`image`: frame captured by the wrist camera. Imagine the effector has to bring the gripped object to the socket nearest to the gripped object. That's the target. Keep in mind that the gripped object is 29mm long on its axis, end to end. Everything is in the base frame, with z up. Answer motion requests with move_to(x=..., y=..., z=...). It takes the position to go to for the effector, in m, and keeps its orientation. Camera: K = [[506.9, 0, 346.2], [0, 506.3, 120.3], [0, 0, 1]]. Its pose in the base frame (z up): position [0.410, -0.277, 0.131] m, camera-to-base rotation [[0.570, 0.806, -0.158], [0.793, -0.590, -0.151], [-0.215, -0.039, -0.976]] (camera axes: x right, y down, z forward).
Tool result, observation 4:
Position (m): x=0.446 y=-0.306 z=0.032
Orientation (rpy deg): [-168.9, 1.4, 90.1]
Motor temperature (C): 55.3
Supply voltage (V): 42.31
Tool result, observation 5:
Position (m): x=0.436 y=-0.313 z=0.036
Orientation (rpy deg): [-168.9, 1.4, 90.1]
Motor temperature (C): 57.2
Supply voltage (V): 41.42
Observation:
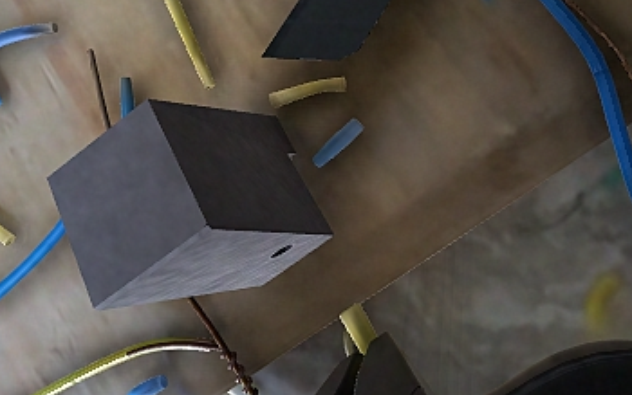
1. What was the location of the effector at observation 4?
x=0.446 y=-0.306 z=0.032

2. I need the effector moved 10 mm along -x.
move_to(x=0.426, y=-0.313, z=0.036)
